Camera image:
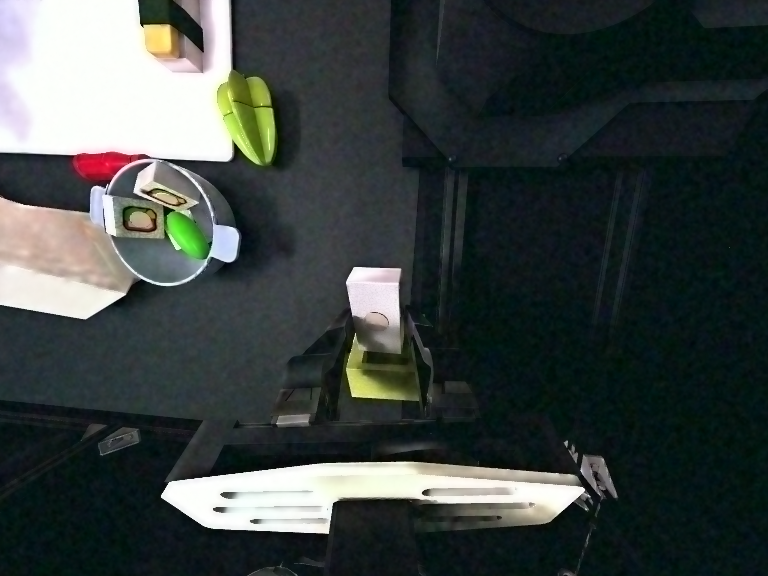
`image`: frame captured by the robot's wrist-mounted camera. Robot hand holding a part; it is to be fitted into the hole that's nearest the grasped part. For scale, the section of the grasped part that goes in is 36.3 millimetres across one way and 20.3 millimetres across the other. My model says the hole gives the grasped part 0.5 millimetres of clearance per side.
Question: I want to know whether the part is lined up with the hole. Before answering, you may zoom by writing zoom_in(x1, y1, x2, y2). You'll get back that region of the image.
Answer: zoom_in(310, 260, 460, 410)
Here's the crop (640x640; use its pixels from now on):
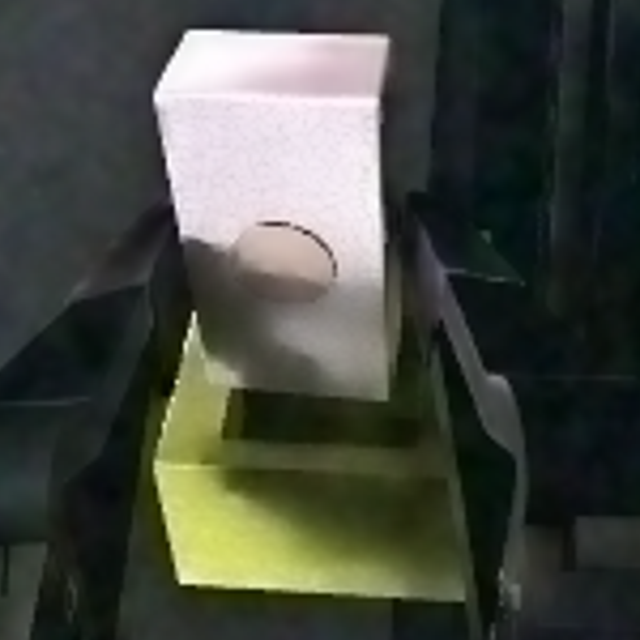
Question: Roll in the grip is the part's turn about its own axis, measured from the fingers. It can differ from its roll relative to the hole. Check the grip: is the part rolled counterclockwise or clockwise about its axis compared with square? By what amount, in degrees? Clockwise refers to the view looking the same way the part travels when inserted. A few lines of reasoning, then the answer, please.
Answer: Across its leading end, its midline runs from [220, 348] to [396, 363]
Square in the fingers, that would run from [217, 361] to [396, 351]
So it's rolled about 10° clockwise
=> 10° clockwise
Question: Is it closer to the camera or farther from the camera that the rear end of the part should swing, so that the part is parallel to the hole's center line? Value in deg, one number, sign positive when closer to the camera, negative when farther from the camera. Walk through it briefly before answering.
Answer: If it were straight, the part would be seen about 42° from end-on
It's seen about 42° from end-on
Its rear end leans 42 - 42 = 0°
=> 0
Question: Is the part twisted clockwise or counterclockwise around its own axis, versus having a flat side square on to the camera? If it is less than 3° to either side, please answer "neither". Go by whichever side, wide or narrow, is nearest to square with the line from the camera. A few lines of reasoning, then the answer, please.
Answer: Across its leading end, its midline runs from [220, 348] to [396, 363]
Square to the camera, that would run from [217, 366] to [396, 346]
So it's rolled about 15° clockwise
=> clockwise
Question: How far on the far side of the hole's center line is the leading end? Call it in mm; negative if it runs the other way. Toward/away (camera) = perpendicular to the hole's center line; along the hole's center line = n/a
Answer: 10.0
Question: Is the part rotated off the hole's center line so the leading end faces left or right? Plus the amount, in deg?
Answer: 1° right
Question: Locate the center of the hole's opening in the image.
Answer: [323, 398]
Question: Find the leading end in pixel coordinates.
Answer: [306, 356]
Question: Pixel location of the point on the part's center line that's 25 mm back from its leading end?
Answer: [297, 264]
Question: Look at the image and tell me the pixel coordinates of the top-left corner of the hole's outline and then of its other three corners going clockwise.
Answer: [237, 353], [420, 360], [419, 449], [219, 440]
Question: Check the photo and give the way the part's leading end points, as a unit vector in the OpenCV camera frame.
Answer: [0.07, 0.82, 0.57]
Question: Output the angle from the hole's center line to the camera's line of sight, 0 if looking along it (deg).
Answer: 40
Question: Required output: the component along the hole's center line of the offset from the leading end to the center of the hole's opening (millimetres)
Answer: 1.4
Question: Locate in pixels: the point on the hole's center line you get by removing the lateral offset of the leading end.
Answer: [322, 394]
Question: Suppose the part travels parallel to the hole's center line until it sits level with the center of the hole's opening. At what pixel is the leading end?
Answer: [307, 360]
